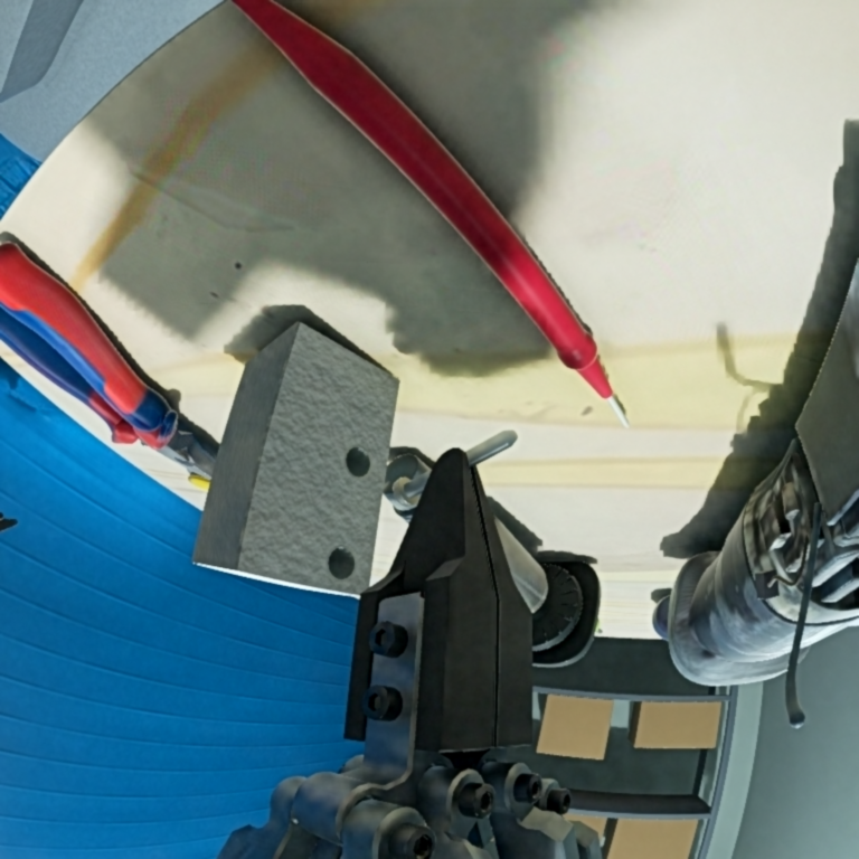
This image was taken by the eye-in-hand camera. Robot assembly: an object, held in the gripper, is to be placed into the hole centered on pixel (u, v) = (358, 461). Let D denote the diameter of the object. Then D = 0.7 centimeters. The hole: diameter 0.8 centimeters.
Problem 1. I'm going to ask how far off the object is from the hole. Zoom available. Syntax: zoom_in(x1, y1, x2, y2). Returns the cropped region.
zoom_in(290, 380, 530, 620)
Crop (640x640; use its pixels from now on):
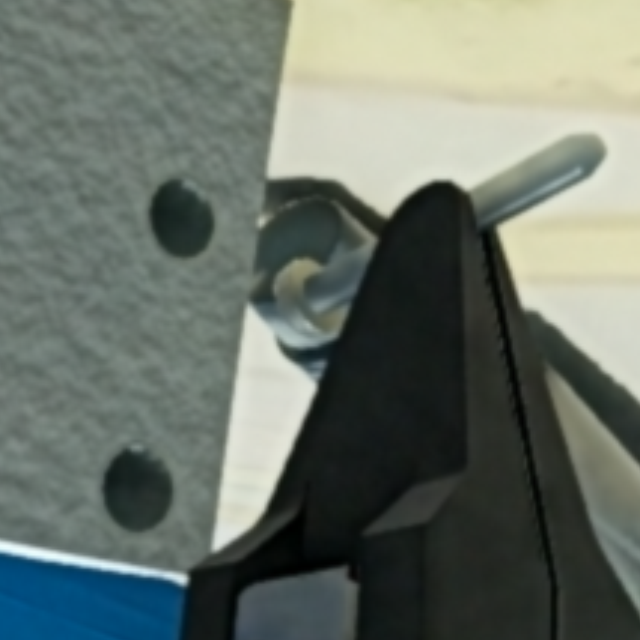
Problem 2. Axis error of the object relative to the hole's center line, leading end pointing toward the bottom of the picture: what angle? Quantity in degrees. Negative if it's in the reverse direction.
15
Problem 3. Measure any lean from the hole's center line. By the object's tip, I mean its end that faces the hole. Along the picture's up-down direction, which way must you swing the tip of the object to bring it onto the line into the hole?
Upward
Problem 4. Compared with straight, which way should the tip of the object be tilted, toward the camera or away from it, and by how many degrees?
Away from the camera, 12°
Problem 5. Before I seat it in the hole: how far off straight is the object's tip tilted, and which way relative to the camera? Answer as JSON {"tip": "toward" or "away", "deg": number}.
{"tip": "toward", "deg": 12}
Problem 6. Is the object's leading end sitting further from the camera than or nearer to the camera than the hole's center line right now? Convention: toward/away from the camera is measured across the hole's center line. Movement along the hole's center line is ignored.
nearer
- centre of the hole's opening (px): [182, 218]
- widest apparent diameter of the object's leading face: 78 px
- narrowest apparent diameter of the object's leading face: 44 px
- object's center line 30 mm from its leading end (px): [580, 155]
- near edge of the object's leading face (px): [270, 312]
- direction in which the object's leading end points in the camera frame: [-0.77, 0.46, 0.45]
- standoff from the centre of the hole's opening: 15.3 mm
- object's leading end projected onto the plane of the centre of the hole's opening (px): [188, 323]
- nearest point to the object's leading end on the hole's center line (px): [285, 192]
